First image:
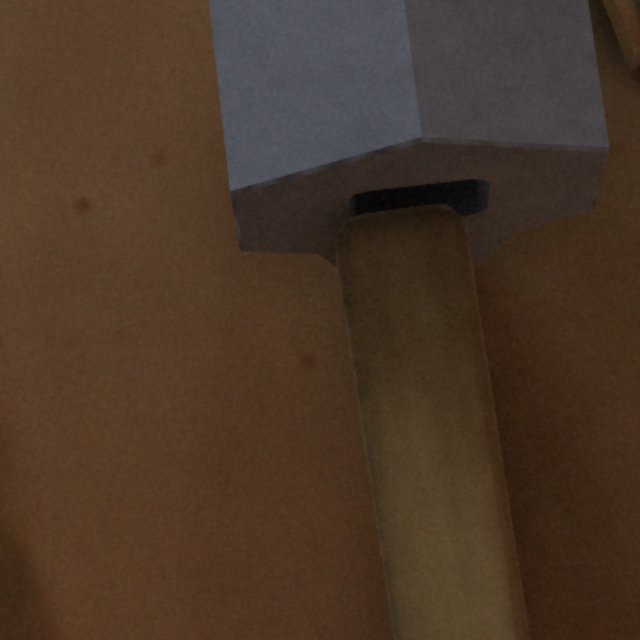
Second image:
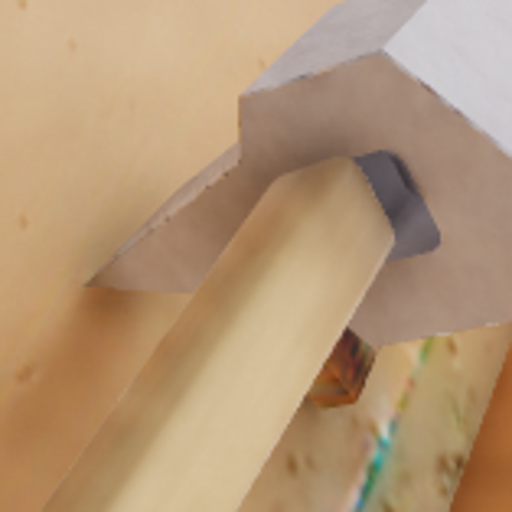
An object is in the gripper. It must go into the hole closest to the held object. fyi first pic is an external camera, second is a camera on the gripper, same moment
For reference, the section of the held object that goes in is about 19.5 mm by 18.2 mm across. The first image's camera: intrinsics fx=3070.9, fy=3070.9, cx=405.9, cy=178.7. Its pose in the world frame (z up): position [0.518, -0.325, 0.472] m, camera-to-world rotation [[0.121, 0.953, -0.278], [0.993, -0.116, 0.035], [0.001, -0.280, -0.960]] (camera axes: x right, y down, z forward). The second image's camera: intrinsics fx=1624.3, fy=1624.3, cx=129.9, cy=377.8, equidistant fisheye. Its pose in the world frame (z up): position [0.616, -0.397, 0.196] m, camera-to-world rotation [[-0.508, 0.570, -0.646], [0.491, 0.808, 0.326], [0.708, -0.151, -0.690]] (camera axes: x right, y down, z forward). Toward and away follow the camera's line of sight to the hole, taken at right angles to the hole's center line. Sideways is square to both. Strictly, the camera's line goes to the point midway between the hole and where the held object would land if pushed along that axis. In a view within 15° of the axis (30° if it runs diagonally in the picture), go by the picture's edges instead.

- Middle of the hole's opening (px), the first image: (419, 203)
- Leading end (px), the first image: (398, 228)
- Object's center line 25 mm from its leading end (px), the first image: (422, 385)
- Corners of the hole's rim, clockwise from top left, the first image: (348, 193), (491, 176), (487, 213), (349, 229)
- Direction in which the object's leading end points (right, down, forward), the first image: [-0.14, -0.91, 0.39]
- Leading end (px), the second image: (338, 205)
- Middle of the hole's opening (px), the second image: (376, 209)
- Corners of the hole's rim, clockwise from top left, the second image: (306, 171), (396, 145), (447, 248), (358, 269)
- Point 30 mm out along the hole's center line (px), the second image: (302, 301)
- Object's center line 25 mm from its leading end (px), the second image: (290, 279)
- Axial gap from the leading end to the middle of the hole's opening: 1.8 mm
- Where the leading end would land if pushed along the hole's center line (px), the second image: (342, 200)
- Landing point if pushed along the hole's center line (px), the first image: (396, 216)
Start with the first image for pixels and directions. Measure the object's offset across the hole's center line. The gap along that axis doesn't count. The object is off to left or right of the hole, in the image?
Left
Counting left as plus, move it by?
-3.6 mm
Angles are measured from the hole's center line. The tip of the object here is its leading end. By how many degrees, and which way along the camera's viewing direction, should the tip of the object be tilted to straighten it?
7° toward the camera
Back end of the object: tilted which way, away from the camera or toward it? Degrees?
Toward the camera, 7°
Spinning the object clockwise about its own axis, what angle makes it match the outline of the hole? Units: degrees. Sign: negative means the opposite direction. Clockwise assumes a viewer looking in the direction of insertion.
0
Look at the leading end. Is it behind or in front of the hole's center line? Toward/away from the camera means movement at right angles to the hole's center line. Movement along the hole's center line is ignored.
Behind
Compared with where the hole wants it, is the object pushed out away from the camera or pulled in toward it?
Pushed out
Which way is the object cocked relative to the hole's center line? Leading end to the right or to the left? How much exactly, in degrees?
Left, 2 deg
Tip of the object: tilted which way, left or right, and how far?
2° to the left
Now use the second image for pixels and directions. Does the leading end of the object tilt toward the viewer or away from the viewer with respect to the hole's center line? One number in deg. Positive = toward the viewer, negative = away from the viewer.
-5
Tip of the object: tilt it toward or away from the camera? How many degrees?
Toward, 5°
